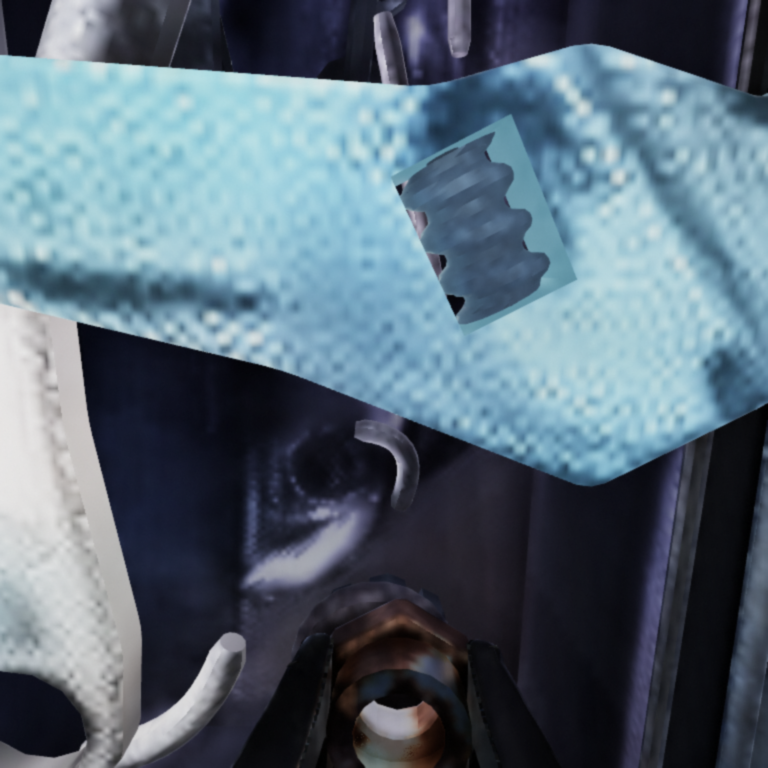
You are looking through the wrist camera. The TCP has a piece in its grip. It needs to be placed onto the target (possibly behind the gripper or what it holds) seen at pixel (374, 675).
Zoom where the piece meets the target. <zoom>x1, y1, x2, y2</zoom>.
<zoom>180, 338, 610, 768</zoom>
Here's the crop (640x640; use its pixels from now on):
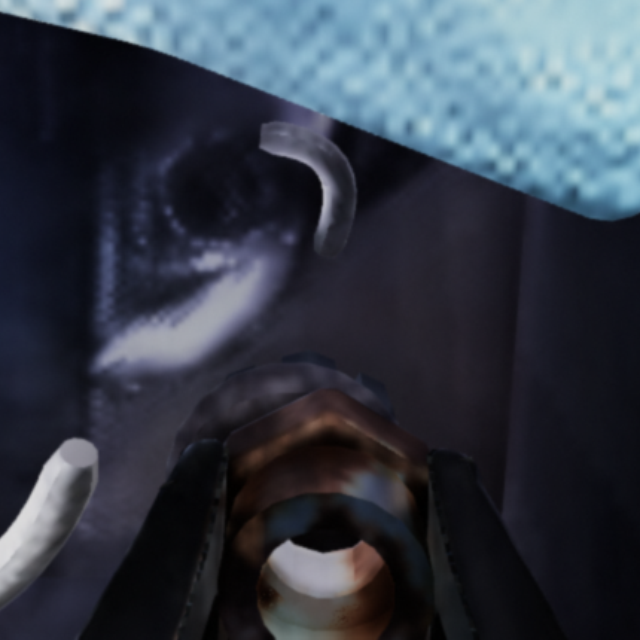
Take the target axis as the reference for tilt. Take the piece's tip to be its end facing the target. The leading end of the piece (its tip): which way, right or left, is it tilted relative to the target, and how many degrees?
Right, 3°
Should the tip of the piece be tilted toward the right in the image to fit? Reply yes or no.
no
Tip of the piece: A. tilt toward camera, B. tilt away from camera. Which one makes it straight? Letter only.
A
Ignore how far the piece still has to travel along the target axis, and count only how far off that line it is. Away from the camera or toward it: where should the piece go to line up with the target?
Away from it
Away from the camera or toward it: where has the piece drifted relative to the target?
Toward it
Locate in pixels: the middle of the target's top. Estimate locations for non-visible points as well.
(289, 502)
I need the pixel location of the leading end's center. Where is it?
(325, 493)
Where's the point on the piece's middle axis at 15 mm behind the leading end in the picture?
(325, 587)
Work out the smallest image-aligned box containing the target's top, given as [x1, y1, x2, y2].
[169, 396, 406, 601]
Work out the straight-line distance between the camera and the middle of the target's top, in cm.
11.1 cm
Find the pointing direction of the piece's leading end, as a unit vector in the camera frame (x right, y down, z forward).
[0.03, -0.09, 1.00]
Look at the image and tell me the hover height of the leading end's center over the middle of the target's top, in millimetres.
3 mm
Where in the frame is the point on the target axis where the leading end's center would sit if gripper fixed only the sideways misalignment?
(289, 520)
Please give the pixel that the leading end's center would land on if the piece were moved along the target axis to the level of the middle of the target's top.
(324, 476)
